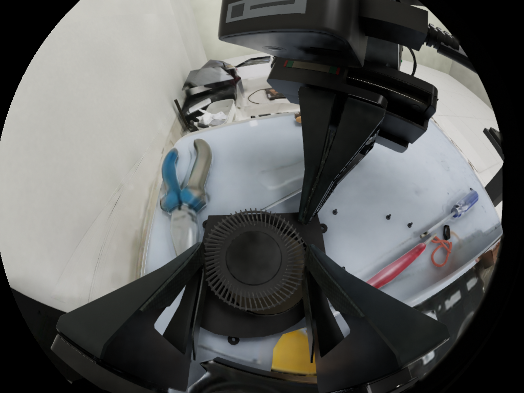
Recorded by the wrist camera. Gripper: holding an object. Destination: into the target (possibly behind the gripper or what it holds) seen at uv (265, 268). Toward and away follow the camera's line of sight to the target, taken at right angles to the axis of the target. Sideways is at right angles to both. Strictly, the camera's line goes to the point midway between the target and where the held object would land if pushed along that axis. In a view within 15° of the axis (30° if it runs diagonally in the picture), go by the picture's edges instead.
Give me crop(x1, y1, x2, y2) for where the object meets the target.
crop(120, 170, 330, 380)
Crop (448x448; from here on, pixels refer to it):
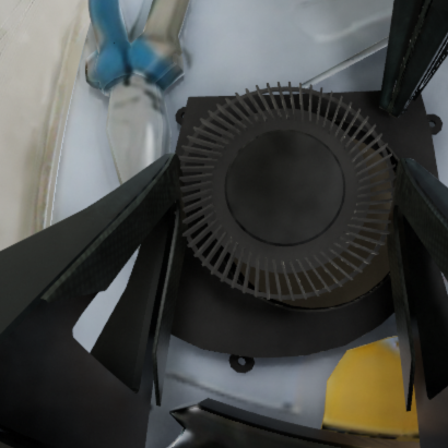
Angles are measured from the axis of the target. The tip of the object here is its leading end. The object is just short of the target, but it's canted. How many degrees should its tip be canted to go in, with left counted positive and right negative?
-4°
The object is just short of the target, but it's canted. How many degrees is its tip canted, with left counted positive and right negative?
+4°
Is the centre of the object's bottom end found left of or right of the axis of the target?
Left
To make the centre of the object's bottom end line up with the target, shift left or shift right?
Right
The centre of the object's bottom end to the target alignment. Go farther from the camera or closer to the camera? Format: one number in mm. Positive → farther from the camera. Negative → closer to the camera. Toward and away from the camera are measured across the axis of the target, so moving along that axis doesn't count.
-4.7
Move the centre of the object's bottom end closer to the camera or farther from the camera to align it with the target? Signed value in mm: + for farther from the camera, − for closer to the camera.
-4.7
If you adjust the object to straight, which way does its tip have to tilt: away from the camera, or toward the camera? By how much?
Toward the camera, 10 degrees
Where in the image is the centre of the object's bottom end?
(285, 189)
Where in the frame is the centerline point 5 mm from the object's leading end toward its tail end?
(284, 186)
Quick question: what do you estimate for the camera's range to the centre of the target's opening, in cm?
11.9 cm
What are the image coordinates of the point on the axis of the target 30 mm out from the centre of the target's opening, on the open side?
(294, 182)
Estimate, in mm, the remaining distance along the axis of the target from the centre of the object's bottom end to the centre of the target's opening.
Can't tell exactly when looking along the axis: probably 8 to 21 mm. A look from the side would help.
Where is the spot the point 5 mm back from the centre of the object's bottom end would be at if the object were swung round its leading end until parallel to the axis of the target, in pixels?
(281, 184)
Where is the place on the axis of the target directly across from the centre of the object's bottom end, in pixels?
(303, 197)
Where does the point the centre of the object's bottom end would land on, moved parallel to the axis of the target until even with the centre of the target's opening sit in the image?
(294, 202)
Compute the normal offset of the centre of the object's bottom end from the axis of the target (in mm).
5.6 mm
